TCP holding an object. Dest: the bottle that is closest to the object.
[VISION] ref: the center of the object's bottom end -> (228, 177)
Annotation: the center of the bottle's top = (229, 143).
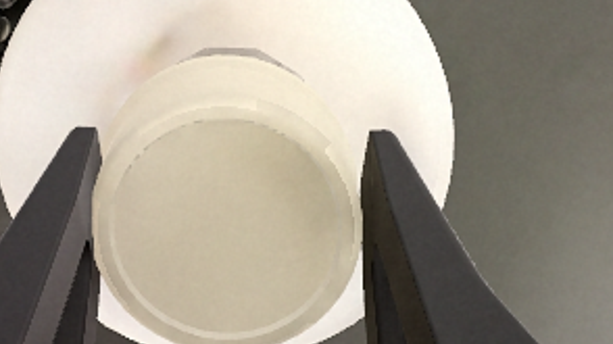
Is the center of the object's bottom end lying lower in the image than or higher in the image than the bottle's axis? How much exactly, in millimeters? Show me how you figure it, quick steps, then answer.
Leading end at (228, 177), bottle at (229, 143)
Gap along the axis ≈ 5.4 mm
Pushed straight on, it lands at (228, 173)
Its miss has a component of 30.8 px down in the image
Scale that way ≈ 6.09 px/mm
Offset = 30.8 / 6.09 = 5.1 mm
Answer: lower, 5.1 mm

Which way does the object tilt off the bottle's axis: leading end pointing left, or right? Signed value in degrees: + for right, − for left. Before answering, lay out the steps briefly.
Leading end at (228, 177)
20 mm back along its center line: (226, 218)
If it were straight, that would be at (227, 192)
The difference has a component of 0.9 px left
At about 7.26 px/mm, that's 0.9 / 7.26 = 0.1 mm
Its back end leans asin(0.1 / 20) = 0° that way
Answer: 0

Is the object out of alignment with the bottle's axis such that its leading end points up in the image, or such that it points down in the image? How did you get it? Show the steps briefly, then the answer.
Leading end at (228, 177)
20 mm back along its center line: (226, 218)
If it were straight, that would be at (227, 192)
The difference has a component of 27.3 px down in the image
At about 7.25 px/mm, that's 27.3 / 7.25 = 3.8 mm
Its back end leans asin(3.8 / 20) = 11° that way, so its leading end points up in the image
Answer: up
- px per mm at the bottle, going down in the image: 6.1
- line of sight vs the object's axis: 17°
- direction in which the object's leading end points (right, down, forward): [-0.03, -0.19, 0.98]
